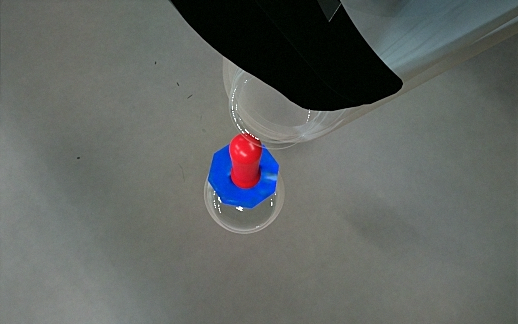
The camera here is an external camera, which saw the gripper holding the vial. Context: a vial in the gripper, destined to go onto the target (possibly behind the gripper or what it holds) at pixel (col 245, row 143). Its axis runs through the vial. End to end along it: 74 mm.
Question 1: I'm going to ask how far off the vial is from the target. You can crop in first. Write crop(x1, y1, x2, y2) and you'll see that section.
crop(220, 50, 360, 190)
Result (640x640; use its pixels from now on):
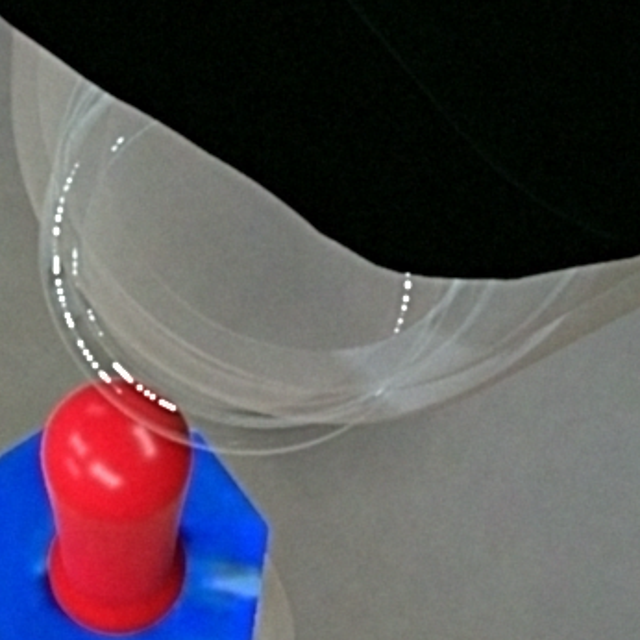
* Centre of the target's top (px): (117, 430)
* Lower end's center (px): (240, 259)
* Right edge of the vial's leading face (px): (431, 287)
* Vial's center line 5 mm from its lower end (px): (258, 229)
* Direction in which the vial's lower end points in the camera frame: [-0.15, 0.11, 0.98]
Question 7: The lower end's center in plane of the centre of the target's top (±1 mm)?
No
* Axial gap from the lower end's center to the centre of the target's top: 26.7 mm
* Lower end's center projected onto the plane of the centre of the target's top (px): (206, 429)
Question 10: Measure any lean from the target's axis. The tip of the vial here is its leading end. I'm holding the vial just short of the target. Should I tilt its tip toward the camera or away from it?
Toward the camera.
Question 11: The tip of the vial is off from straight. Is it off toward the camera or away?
away
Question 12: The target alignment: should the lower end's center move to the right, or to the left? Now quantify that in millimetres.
Left, 7.1 mm
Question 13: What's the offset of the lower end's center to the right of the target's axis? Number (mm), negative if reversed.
7.1
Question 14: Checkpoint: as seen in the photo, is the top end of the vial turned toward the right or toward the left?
right
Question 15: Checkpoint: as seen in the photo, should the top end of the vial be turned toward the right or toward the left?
left
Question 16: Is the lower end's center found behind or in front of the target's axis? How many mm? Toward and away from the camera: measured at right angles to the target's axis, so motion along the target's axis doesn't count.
Behind, 0.8 mm
